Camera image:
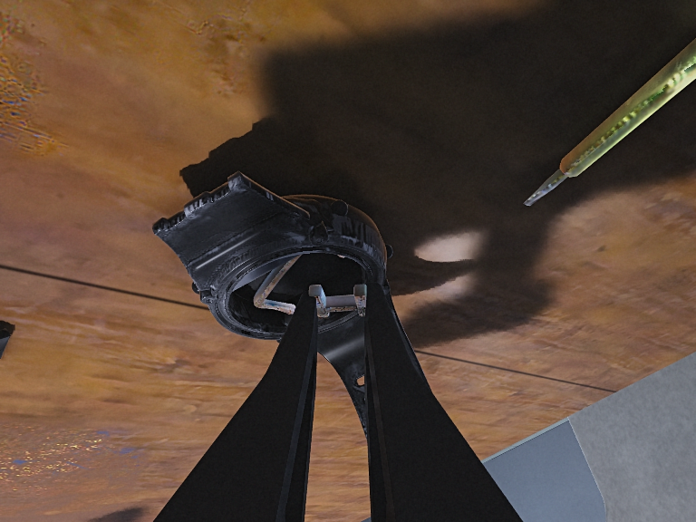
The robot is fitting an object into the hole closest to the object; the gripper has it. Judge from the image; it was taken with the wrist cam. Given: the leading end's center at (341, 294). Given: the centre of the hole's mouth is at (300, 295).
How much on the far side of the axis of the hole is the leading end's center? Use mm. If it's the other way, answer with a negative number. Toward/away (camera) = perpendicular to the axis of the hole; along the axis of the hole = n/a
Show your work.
Leading end at (341, 294), hole at (300, 295)
Gap along the axis ≈ 3.1 mm
Pushed straight in, it lands at (338, 284)
Its miss has a component of 1.8 px toward the camera
Scale that way ≈ 2.07 px/mm
Offset = 1.8 / 2.07 = 0.9 mm
Answer: -0.9

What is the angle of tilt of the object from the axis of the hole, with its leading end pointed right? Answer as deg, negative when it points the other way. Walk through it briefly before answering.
Leading end at (341, 294)
10 mm back along its center line: (340, 331)
If it were straight, that would be at (350, 329)
The difference has a component of 9.6 px left
At about 4.11 px/mm, that's 9.6 / 4.11 = 2.3 mm
Its back end leans asin(2.3 / 10) = 13° that way, so its leading end points right
Answer: 13

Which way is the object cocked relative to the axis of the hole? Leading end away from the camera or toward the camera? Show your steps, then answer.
Leading end at (341, 294)
10 mm back along its center line: (340, 331)
If it were straight, that would be at (350, 329)
The difference has a component of 1.4 px away from the camera
At about 1.92 px/mm, that's 1.4 / 1.92 = 0.7 mm
Its back end leans asin(0.7 / 10) = 4° that way, so its leading end points toward the camera
Answer: Toward
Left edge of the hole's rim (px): (230, 312)
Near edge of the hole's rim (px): (288, 256)
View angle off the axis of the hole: 58°
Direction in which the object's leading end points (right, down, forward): [0.01, -0.87, 0.49]
